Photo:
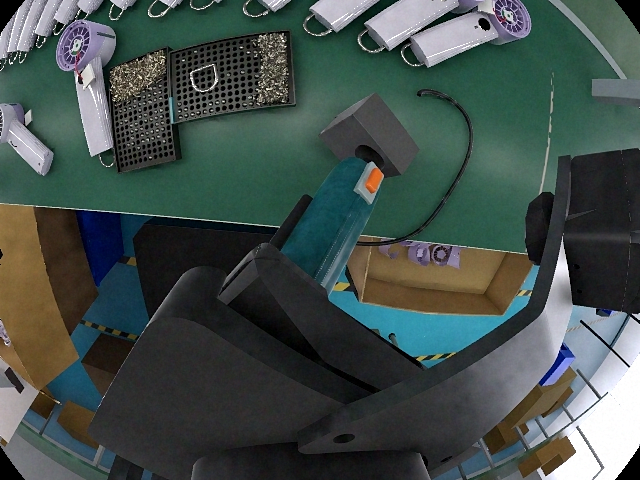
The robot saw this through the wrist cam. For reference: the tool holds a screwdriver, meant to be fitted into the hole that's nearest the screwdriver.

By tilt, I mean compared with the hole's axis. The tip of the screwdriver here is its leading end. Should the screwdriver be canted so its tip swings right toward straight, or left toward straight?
Right
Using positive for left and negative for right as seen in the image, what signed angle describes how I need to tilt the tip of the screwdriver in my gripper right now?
-6°
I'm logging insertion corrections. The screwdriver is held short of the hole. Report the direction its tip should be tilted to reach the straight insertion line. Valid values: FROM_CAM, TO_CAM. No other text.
TO_CAM
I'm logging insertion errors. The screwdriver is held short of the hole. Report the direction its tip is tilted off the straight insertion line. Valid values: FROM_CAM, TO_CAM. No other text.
FROM_CAM
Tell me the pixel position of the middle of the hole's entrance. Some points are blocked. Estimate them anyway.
(369, 158)
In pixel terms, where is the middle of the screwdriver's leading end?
(366, 162)
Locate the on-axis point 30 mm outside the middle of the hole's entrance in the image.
(348, 183)
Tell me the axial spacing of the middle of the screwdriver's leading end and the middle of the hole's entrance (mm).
4.9
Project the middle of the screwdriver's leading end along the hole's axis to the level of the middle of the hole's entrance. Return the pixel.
(369, 158)
